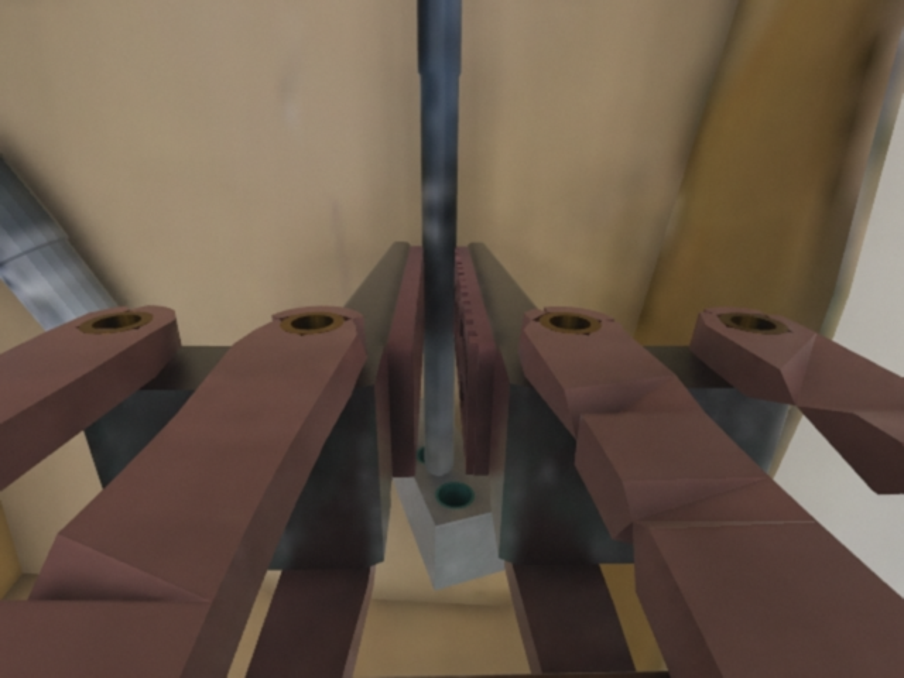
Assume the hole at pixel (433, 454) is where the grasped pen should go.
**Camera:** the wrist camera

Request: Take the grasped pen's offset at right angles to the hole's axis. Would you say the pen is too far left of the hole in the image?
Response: No
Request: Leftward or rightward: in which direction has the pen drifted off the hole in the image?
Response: Rightward
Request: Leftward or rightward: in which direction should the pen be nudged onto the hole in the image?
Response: Leftward
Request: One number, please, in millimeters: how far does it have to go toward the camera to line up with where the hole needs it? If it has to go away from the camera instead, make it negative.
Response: -6.7 mm
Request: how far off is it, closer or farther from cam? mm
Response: closer, 6.7 mm
